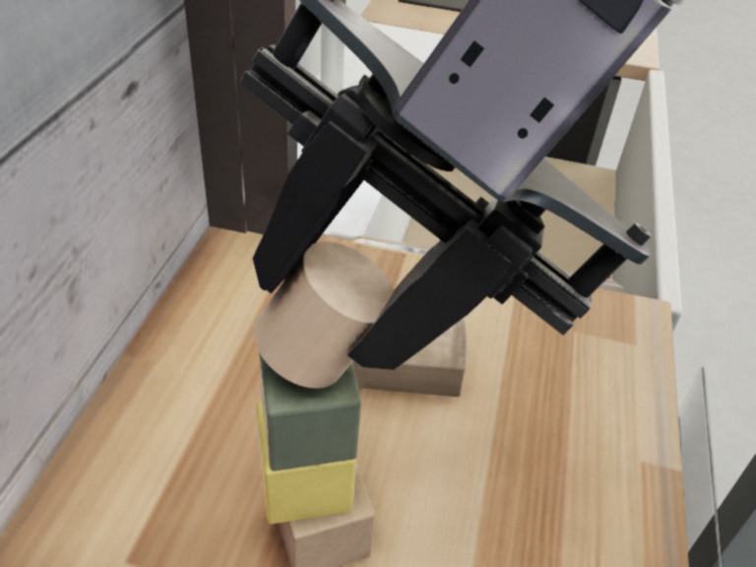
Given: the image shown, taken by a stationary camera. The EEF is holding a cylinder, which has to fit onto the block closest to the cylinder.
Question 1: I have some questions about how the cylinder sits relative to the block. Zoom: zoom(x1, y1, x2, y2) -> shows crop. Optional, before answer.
zoom(220, 240, 450, 470)
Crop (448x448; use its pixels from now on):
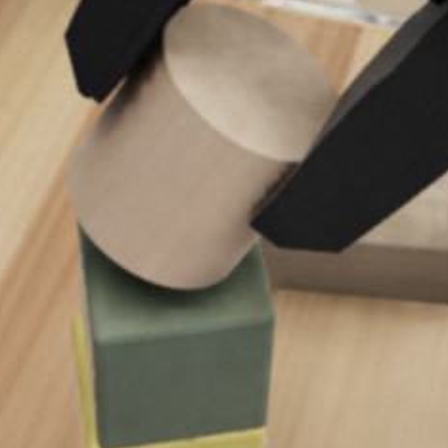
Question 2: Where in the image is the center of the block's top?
(173, 252)
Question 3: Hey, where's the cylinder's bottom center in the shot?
(155, 208)
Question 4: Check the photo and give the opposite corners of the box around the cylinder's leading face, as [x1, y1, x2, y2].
[65, 132, 239, 289]
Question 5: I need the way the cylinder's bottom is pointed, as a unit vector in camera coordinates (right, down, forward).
[-0.53, 0.65, 0.54]
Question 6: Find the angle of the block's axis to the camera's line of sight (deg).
42
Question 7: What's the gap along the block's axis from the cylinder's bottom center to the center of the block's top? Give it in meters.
0.0080 m
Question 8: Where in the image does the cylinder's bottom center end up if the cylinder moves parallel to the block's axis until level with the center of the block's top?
(155, 245)
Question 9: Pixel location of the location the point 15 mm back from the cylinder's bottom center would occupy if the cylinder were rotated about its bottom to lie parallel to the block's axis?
(154, 133)
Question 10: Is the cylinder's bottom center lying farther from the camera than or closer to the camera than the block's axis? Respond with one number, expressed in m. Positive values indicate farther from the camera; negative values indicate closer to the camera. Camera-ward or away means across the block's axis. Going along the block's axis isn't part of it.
0.0015
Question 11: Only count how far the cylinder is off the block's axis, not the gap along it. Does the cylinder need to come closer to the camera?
Yes.
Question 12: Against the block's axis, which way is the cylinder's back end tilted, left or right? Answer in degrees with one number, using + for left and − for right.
-29
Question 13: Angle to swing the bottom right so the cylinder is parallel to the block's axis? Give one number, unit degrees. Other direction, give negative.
29
